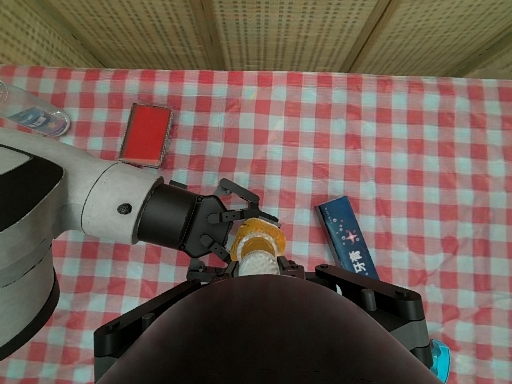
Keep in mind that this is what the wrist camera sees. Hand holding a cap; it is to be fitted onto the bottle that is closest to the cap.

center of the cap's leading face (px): (258, 269)
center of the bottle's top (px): (257, 256)
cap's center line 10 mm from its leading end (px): (259, 273)
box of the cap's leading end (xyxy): [239, 249, 278, 289]
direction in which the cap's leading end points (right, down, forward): [0.00, 0.04, 1.00]
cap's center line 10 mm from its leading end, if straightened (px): (258, 272)
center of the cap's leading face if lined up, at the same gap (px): (257, 256)
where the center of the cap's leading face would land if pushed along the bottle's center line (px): (258, 268)
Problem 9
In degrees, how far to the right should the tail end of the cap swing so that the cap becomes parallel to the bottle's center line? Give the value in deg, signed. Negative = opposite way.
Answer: -1
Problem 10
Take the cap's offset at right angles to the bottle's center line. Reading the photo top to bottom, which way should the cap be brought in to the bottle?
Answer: Toward the top
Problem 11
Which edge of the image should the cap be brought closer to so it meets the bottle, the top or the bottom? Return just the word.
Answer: top
